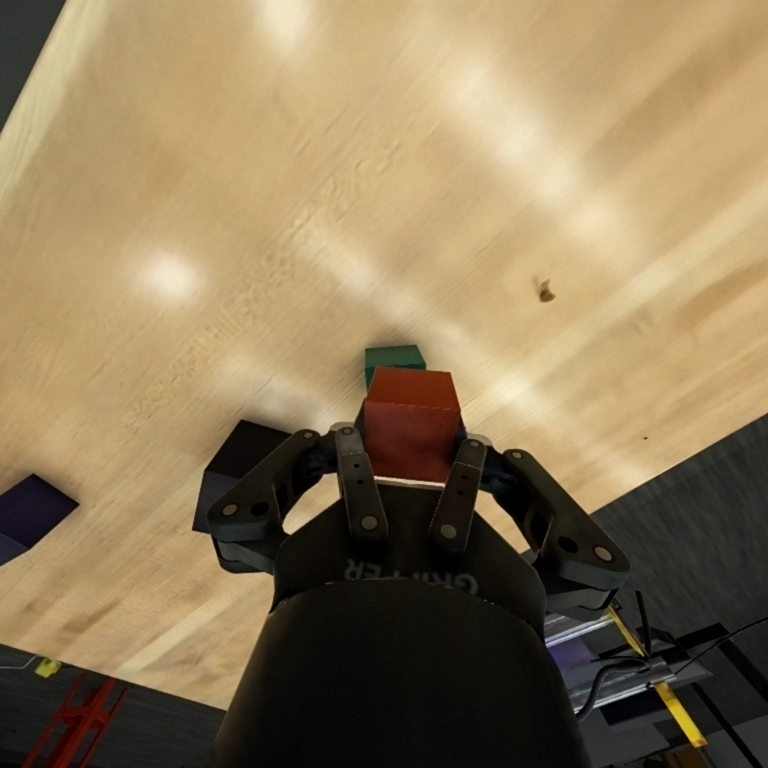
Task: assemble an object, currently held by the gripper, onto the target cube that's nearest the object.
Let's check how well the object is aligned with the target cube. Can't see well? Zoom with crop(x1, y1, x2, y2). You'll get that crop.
crop(330, 330, 490, 490)
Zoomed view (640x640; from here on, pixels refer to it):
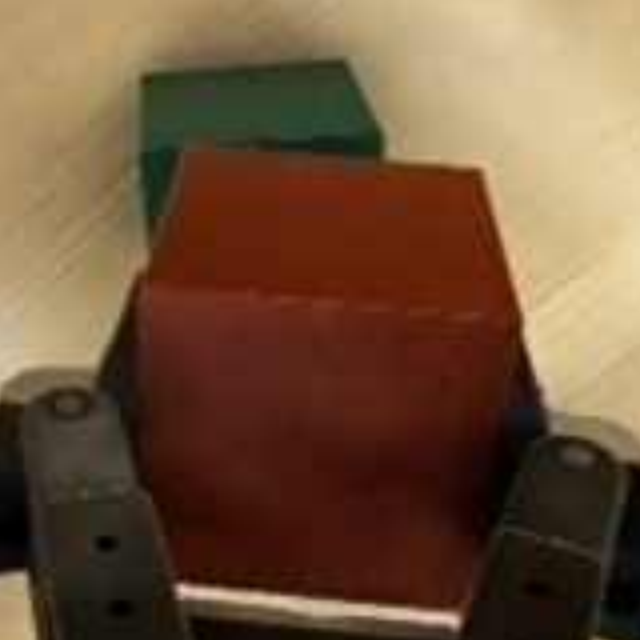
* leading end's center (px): x=320, y=286
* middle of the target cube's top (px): x=267, y=253
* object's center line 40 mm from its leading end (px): x=316, y=417
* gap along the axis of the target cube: 13.1 mm
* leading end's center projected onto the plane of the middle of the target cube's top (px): x=310, y=252
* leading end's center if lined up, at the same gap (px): x=274, y=286
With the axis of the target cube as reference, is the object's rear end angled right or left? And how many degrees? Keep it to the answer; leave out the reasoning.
left, 9 degrees
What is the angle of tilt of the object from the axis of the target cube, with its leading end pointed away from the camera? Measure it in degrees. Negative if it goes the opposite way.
+2
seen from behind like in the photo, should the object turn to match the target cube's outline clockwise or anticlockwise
anticlockwise
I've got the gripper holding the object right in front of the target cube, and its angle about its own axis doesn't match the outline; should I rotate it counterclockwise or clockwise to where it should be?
Rotate it 6° counterclockwise.
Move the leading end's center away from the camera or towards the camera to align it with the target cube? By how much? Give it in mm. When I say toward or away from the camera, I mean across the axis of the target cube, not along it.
towards, 2.3 mm
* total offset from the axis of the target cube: 8.2 mm
